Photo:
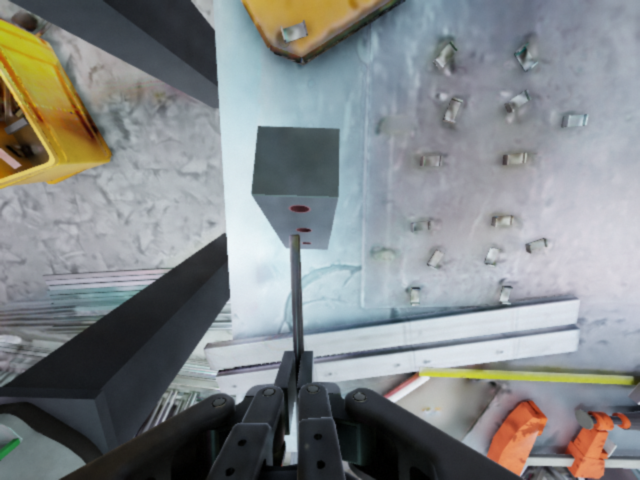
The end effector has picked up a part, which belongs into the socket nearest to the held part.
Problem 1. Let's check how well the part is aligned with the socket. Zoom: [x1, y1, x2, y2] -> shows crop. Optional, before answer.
[260, 180, 360, 280]
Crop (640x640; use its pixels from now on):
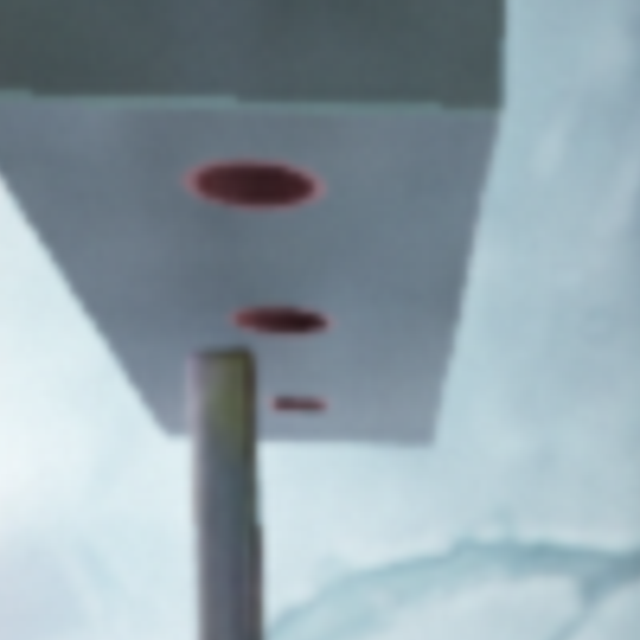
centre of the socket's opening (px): (281, 321)
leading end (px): (220, 349)
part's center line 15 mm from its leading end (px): (227, 518)
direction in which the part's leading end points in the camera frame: [-0.03, -1.00, -0.03]
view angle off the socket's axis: 75°
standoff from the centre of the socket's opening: 2.9 mm
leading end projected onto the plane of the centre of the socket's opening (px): (222, 316)

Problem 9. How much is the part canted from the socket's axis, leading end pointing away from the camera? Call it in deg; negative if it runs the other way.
-14

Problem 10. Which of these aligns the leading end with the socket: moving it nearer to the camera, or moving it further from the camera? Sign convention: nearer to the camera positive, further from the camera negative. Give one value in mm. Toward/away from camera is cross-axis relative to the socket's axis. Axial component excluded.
-0.5

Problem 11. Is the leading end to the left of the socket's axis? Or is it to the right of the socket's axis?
left
